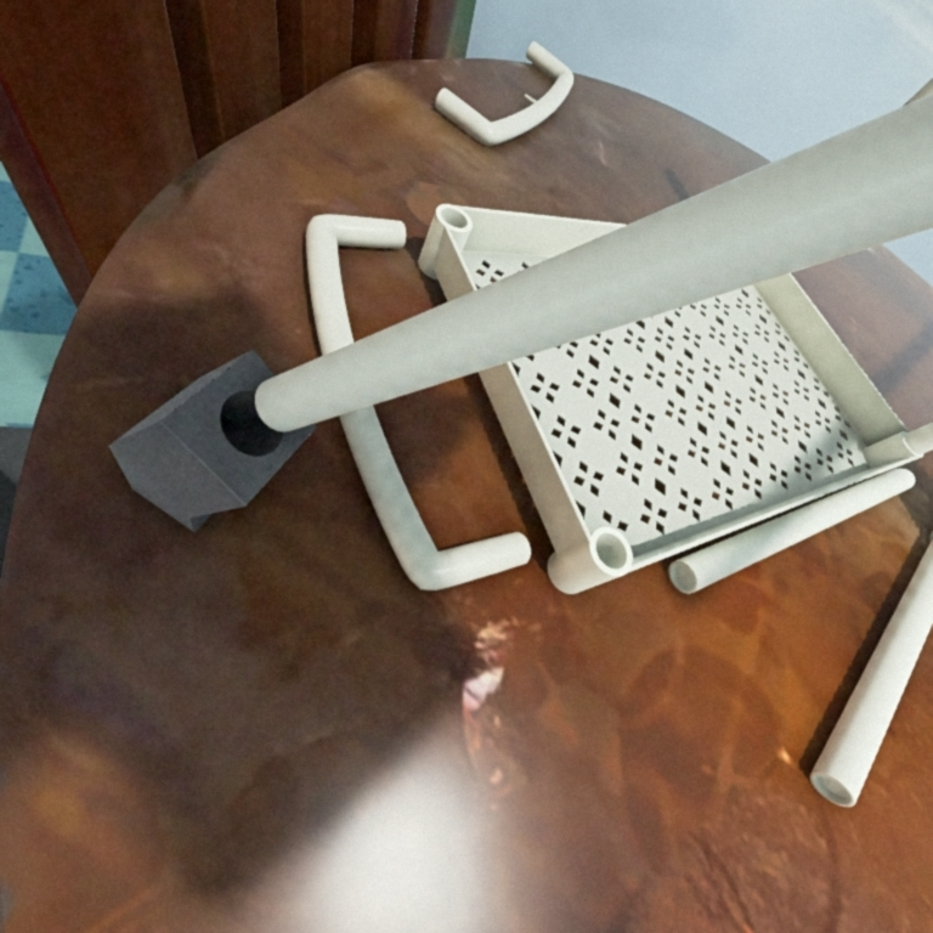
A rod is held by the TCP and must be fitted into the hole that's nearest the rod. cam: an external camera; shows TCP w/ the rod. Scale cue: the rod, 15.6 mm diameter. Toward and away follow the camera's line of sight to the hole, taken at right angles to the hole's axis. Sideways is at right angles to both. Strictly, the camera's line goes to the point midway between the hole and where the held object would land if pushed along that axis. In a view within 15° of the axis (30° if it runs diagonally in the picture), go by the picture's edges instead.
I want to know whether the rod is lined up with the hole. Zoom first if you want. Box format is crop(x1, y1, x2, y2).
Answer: crop(200, 290, 430, 520)
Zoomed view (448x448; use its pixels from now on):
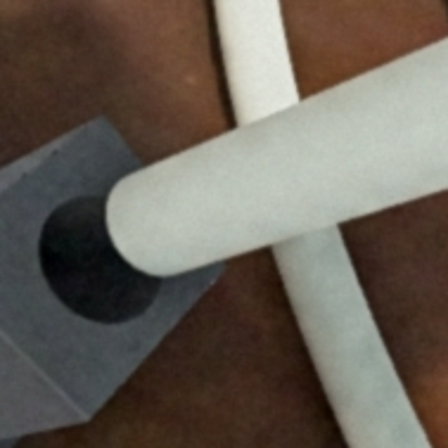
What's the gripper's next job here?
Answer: Shift the rod 2.1 mm toward the bottom of the picture and 6.6 mm to the near side. Then push it straight in.
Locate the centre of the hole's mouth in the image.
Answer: (103, 259)
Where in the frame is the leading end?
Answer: (154, 224)
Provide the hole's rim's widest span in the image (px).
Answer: 137 px
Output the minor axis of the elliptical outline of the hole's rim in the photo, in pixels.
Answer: 114 px
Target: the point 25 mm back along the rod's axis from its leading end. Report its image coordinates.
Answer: (267, 182)
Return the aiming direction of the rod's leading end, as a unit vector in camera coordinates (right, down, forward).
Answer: [-0.82, 0.15, 0.55]
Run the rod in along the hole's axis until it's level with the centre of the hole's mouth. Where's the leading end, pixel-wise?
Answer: (133, 233)
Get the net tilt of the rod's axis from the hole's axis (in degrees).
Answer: 1.0°
